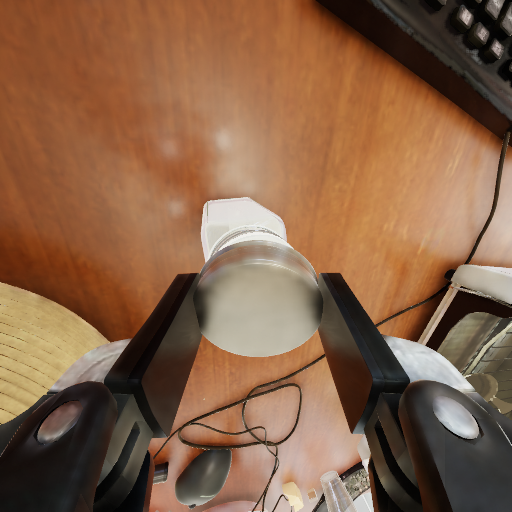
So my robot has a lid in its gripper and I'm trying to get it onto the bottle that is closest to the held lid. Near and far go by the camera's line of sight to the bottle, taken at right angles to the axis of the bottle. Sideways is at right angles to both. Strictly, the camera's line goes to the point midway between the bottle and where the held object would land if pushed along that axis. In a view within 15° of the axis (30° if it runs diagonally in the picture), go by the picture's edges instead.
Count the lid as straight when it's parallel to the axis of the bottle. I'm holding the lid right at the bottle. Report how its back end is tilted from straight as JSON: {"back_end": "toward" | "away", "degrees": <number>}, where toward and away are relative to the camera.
{"back_end": "away", "degrees": 2}
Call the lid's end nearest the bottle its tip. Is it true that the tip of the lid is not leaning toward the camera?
No
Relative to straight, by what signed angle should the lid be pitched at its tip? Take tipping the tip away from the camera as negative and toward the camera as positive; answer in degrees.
-2°
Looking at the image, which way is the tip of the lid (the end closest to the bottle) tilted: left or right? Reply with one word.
right
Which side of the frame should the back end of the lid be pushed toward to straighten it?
Right
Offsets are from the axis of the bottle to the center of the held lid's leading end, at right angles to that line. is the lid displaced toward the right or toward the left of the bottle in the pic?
toward the left
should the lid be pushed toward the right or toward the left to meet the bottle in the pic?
toward the right
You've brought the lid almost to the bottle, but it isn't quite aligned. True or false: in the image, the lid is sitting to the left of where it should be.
True
